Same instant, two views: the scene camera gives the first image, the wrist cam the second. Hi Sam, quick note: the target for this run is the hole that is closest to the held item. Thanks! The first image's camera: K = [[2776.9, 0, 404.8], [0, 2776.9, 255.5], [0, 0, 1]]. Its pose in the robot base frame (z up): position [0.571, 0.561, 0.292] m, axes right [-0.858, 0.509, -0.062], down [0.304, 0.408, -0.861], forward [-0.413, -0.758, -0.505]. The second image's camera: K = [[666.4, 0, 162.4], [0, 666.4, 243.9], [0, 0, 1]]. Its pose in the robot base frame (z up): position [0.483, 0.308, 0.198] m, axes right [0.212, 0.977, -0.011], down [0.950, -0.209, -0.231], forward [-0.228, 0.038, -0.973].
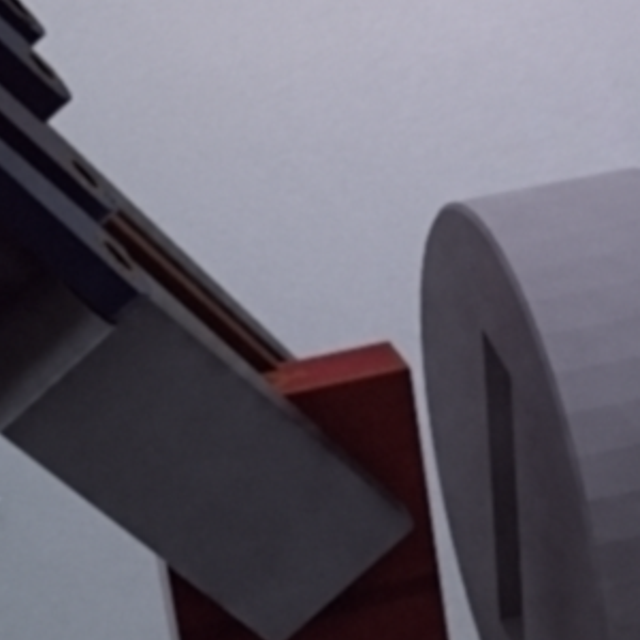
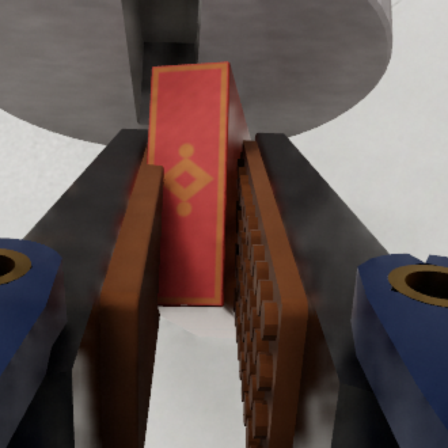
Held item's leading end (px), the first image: (424, 521)
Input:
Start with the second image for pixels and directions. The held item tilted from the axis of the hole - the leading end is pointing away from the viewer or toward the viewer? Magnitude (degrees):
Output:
Toward, 1°
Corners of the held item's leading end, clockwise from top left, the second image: (151, 65), (229, 60), (259, 170), (205, 172)
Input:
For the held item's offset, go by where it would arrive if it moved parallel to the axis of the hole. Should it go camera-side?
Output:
No.
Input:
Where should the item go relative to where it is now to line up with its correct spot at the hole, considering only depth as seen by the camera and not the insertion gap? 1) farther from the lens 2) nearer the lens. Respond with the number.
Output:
1
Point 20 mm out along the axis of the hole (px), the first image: (349, 537)
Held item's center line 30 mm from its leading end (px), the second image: (209, 313)
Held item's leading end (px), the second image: (215, 127)
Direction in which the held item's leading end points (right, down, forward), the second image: [0.05, -0.97, 0.22]
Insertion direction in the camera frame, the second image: [0.04, -0.97, 0.23]
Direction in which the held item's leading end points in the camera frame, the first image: [0.96, -0.20, 0.20]
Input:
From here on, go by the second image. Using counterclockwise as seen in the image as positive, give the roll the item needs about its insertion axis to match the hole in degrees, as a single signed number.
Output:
-12
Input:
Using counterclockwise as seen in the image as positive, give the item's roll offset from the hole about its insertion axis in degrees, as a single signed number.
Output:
12
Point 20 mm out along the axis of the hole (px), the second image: (158, 182)
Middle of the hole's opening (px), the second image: (163, 73)
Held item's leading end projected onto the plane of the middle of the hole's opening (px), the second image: (217, 56)
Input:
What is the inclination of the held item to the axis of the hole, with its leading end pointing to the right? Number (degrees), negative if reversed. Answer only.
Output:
0
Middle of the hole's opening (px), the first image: (504, 503)
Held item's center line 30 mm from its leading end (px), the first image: (178, 577)
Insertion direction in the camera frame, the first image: [0.96, -0.19, 0.21]
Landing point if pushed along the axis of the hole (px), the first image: (524, 499)
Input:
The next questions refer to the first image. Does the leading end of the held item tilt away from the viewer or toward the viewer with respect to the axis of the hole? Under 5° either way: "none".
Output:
none
